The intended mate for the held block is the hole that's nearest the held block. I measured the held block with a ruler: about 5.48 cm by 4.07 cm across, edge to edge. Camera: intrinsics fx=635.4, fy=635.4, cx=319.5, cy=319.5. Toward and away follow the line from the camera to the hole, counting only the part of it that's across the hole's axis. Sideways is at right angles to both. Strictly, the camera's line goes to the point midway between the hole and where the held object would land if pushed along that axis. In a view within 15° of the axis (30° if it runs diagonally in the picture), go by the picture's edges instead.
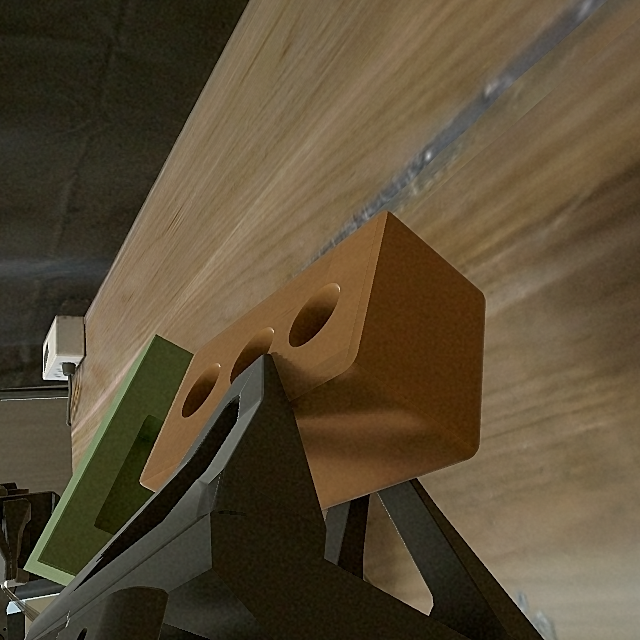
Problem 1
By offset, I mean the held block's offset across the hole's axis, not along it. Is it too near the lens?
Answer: Yes
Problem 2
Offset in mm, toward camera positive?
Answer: 14.9 mm
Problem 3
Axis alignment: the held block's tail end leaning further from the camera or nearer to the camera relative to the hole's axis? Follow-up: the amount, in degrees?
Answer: further, 11.5°
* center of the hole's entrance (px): (163, 486)
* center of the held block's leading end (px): (215, 441)
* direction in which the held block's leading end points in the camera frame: [-0.64, 0.41, 0.65]
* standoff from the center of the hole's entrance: 111.2 mm
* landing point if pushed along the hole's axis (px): (132, 494)
